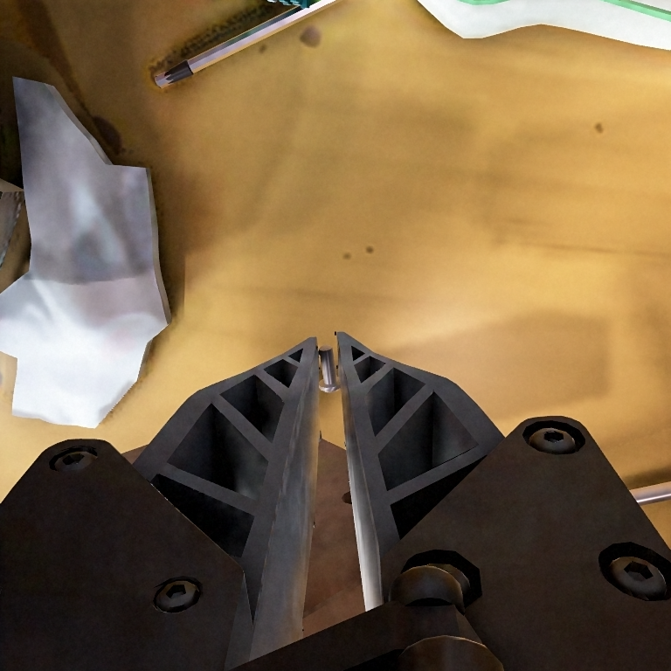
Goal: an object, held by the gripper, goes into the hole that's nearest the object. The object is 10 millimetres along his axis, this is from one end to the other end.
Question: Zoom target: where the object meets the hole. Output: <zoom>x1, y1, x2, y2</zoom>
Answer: <zoom>200, 300, 530, 630</zoom>
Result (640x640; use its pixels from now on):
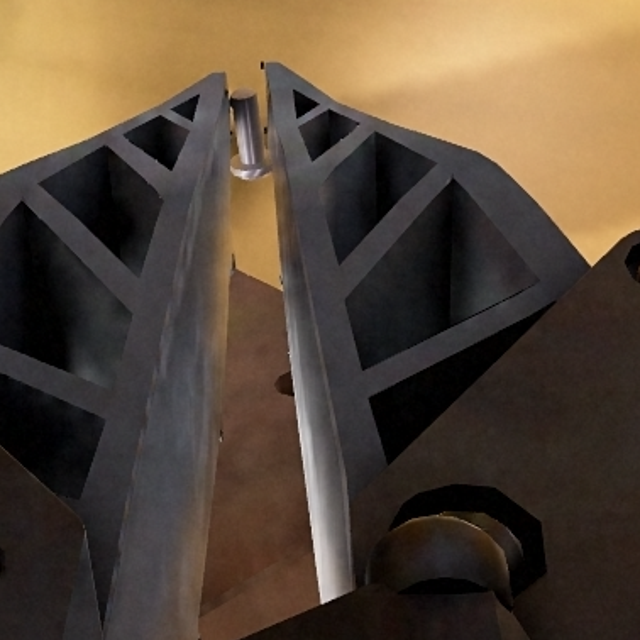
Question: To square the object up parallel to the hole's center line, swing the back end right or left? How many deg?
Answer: 1 degree right
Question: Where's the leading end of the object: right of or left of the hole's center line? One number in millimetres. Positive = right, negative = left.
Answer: -1.8
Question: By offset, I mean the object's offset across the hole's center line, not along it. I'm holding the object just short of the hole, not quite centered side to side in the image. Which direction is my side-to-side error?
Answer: Leftward.
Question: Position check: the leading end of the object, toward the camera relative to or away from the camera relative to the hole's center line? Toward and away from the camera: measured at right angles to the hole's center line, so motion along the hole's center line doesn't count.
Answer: toward
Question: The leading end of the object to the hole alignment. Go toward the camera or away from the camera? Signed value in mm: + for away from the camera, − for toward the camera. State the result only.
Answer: 4.1
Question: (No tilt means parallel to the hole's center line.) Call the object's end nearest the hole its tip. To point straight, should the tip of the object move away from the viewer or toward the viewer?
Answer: toward
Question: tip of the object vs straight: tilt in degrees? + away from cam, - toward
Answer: +6°
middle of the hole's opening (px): (300, 382)
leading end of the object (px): (255, 174)
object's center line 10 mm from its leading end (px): (242, 88)
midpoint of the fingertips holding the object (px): (253, 139)
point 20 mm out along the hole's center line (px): (279, 223)
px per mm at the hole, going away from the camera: 4.4
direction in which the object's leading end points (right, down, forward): [0.14, 0.93, 0.35]
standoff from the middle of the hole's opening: 27.6 mm
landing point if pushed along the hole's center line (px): (287, 402)
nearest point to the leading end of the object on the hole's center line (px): (270, 159)
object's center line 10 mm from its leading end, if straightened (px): (243, 85)
